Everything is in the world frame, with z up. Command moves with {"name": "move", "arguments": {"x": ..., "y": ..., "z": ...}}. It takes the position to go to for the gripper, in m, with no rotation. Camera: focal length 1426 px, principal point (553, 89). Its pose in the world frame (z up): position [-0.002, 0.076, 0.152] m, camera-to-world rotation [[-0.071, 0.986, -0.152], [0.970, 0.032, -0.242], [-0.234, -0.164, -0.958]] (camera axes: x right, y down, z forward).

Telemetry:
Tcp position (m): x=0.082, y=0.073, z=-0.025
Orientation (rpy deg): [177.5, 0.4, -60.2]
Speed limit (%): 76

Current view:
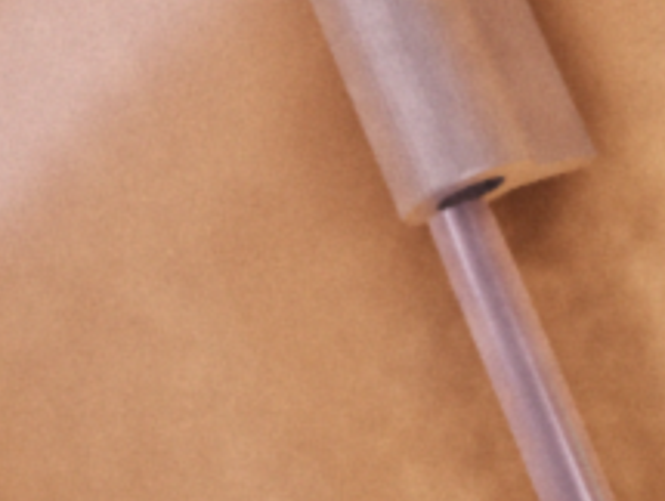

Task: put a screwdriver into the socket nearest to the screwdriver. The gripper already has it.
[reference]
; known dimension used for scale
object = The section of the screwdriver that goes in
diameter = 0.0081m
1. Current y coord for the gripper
0.073
